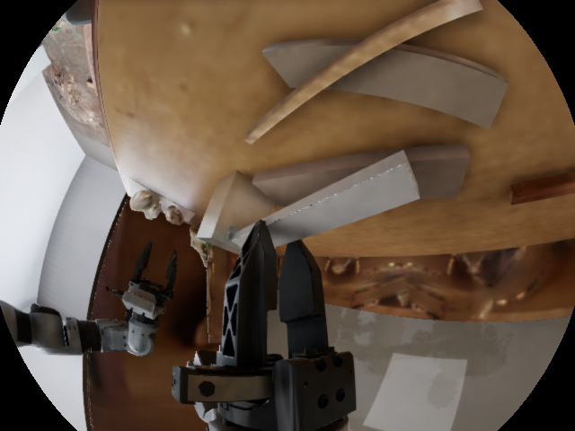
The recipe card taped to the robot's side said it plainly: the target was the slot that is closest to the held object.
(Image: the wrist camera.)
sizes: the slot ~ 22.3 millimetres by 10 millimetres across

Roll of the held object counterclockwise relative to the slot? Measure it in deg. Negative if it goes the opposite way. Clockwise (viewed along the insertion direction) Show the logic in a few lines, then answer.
Across its leading end, its midline runs from (232, 236) to (253, 249)
Matched to the slot, that would run from (232, 239) to (254, 247)
So it's rolled about 11° clockwise
Final answer: -11
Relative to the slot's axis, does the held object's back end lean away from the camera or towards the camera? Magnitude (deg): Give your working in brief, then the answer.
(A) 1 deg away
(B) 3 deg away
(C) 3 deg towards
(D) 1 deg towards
Leading end at (243, 243)
50 mm back along its center line: (283, 228)
If it were straight, that would be at (287, 245)
The difference has a component of 3.2 px towards the camera
At about 1.26 px/mm, that's 3.2 / 1.26 = 2.5 mm
Its back end leans asin(2.5 / 50) = 3° that way, so its leading end points away from the camera
Final answer: C
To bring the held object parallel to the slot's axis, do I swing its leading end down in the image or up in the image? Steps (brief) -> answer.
Leading end at (243, 243)
50 mm back along its center line: (283, 228)
If it were straight, that would be at (287, 245)
The difference has a component of 16.4 px up in the image
At about 1.7 px/mm, that's 16.4 / 1.7 = 9.6 mm
Its back end leans asin(9.6 / 50) = 11° that way, so its leading end points down in the image
Final answer: up
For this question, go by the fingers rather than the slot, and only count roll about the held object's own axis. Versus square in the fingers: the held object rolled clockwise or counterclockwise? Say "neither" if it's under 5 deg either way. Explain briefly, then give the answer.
Across its leading end, its midline runs from (232, 236) to (253, 249)
Square in the fingers, that would run from (231, 239) to (254, 247)
So it's rolled about 14° clockwise
Final answer: clockwise
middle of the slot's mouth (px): (240, 236)
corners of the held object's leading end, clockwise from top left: (234, 232), (255, 245), (251, 254), (230, 241)
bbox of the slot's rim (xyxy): [226, 225, 252, 247]
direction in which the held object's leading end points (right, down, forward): [-0.63, 0.28, 0.72]
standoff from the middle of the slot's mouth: 1.8 mm
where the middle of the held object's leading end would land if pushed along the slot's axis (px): (242, 243)
